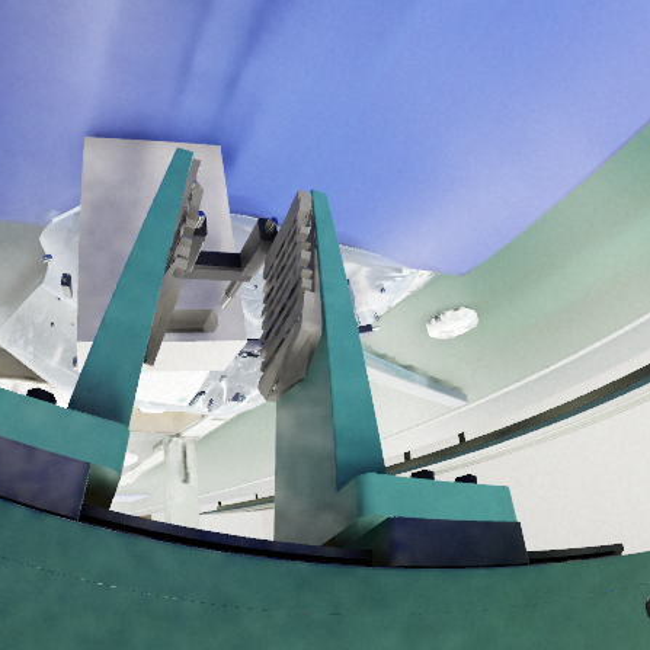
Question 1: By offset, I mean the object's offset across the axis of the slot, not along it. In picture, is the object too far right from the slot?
Yes
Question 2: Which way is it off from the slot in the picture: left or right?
Right
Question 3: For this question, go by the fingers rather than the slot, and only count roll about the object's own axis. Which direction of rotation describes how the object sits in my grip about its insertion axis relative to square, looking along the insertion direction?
Counterclockwise
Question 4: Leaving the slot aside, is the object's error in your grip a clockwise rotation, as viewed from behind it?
No
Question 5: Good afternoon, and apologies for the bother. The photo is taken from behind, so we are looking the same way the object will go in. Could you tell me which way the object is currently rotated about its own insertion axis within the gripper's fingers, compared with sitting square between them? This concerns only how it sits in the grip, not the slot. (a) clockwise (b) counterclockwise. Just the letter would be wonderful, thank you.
b
